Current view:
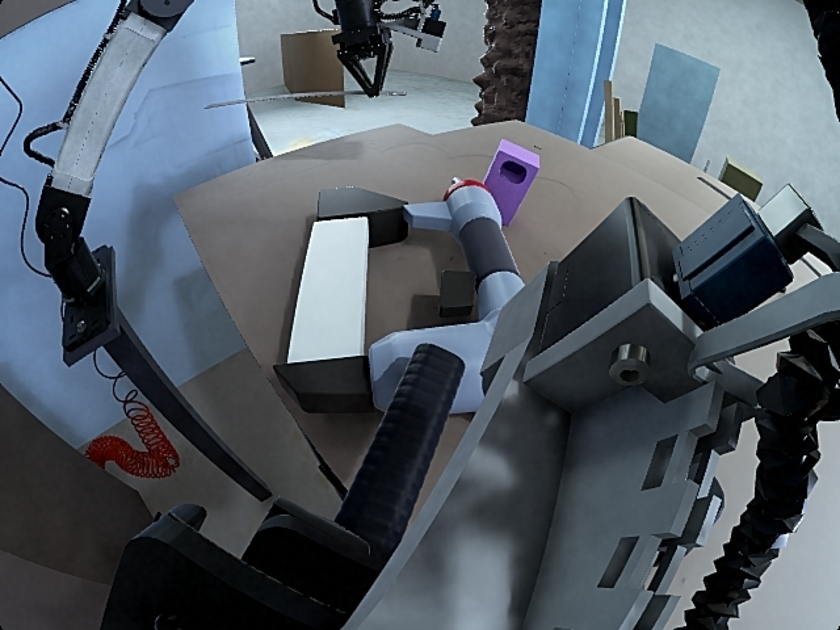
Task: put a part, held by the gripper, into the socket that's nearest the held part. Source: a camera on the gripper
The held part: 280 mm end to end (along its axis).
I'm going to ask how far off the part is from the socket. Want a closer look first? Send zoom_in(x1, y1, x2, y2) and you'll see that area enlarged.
zoom_in(200, 80, 700, 580)
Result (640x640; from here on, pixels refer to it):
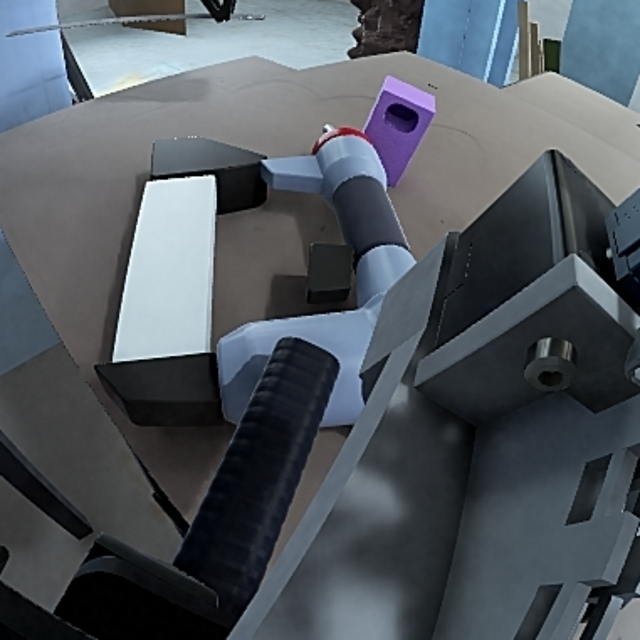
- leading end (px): [307, 357]
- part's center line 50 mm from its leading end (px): [267, 455]
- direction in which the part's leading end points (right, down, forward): [0.32, -0.63, 0.71]
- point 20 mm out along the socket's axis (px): [400, 126]
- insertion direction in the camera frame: [0.27, -0.69, 0.67]
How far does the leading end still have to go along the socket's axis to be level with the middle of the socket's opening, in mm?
Hard to tell at this size: probably 274 to 318 mm. A closer look would help.
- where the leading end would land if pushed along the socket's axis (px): [378, 111]
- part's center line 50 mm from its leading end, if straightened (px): [274, 462]
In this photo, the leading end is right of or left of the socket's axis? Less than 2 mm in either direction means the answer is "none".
left
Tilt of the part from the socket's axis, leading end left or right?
right
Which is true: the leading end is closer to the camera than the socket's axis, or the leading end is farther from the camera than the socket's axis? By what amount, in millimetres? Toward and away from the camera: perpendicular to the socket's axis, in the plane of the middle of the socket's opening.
closer, 1.9 mm
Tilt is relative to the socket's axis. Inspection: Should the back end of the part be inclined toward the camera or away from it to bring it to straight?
The back end should be inclined 4° away from the camera.
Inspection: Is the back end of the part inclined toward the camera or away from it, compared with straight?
The back end is inclined 4° toward the camera.
